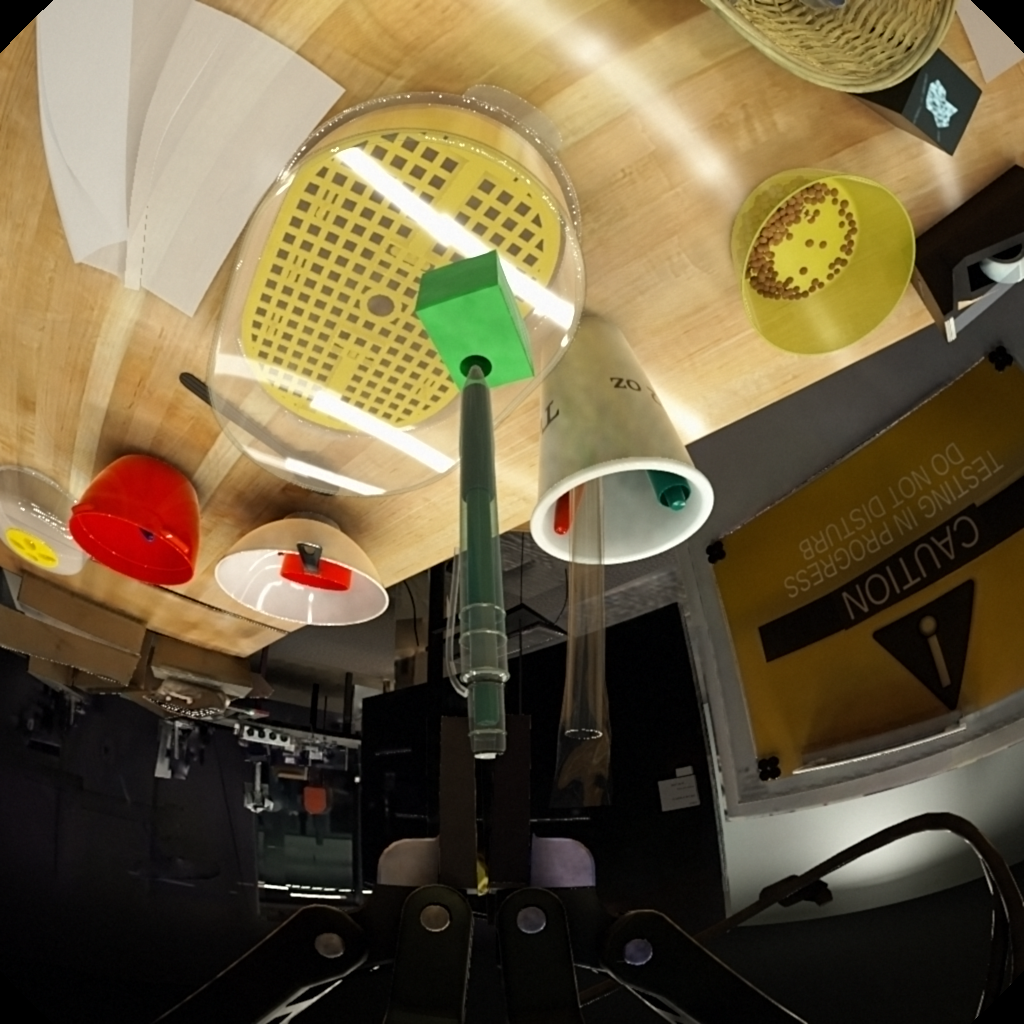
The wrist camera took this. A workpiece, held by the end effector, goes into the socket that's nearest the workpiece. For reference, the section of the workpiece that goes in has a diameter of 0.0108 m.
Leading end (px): [475, 367]
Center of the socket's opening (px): [475, 367]
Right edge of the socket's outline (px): [492, 367]
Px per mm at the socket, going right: 2.4
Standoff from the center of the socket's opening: 10.0 mm
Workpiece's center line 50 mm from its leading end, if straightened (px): [475, 467]
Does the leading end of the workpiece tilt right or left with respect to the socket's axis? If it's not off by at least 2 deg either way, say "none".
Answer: none
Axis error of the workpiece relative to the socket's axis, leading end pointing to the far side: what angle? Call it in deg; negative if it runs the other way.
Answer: 7
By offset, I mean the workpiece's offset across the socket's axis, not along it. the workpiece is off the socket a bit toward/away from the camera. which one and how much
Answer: toward, 8.3 mm
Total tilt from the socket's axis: 7 deg
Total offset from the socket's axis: 8.3 mm
